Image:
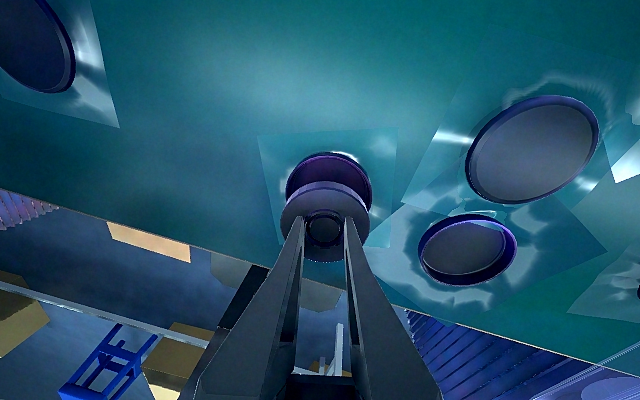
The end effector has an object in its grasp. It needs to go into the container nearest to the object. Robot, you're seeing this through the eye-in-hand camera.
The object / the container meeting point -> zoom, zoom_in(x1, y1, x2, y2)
zoom_in(230, 120, 380, 270)
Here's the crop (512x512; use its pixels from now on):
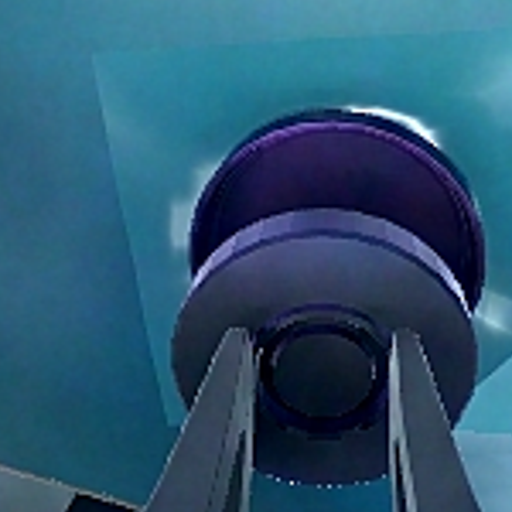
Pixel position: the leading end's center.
(324, 337)
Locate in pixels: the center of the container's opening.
(333, 267)
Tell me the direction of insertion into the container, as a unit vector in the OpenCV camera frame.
[0.13, -0.45, 0.88]
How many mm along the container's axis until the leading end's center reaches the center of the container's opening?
15.1 mm
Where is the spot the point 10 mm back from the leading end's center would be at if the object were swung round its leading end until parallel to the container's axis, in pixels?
(318, 367)
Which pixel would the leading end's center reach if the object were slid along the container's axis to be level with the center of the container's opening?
(332, 299)
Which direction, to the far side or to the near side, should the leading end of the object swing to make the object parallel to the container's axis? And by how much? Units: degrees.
1 deg to the near side
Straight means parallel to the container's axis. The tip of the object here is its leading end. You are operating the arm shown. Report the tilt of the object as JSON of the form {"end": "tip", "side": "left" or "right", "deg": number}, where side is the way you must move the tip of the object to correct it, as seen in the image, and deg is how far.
{"end": "tip", "side": "right", "deg": 5}
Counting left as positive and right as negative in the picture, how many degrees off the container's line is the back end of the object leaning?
-5°
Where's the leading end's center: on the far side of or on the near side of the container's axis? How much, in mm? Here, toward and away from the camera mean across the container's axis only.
7.6 mm to the far side
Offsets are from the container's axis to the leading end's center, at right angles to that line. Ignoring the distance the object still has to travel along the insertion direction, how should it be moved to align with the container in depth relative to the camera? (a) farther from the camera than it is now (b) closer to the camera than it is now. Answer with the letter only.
b
